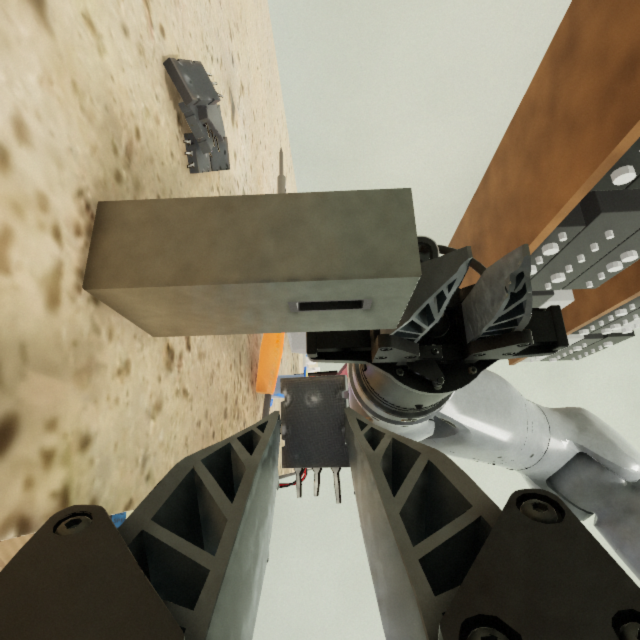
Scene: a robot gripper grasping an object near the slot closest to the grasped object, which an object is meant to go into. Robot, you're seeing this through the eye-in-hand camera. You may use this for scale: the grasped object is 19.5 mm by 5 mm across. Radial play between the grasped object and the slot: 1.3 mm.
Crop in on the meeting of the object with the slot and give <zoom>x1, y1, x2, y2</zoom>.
<zoom>190, 210, 550, 570</zoom>
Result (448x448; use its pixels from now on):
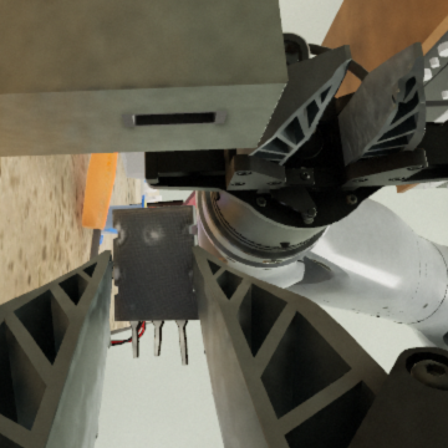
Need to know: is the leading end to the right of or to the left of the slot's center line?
left
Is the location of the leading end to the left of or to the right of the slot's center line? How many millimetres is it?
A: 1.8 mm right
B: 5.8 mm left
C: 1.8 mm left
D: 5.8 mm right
B
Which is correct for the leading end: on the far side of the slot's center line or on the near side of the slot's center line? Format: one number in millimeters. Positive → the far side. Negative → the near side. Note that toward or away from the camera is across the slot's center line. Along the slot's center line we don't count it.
-6.6
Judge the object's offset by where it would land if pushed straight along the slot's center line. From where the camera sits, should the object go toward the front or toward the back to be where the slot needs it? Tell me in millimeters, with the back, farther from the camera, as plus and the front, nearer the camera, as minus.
+6.6 mm
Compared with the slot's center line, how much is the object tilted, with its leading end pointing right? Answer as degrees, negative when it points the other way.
-1
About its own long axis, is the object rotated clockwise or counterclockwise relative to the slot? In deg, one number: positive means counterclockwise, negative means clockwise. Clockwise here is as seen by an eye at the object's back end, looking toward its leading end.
9
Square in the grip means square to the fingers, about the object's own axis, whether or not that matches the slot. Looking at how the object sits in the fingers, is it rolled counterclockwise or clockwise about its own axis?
counterclockwise
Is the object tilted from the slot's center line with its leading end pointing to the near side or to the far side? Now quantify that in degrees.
near side, 8°
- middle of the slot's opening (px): (174, 119)
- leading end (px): (153, 207)
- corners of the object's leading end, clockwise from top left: (111, 209), (192, 204), (195, 206), (117, 210)
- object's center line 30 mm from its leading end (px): (158, 340)
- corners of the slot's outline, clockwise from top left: (132, 115), (216, 112), (214, 122), (134, 125)
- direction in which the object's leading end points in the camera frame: [-0.04, -0.98, 0.20]
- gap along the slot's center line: 25.2 mm
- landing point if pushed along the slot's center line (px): (151, 110)
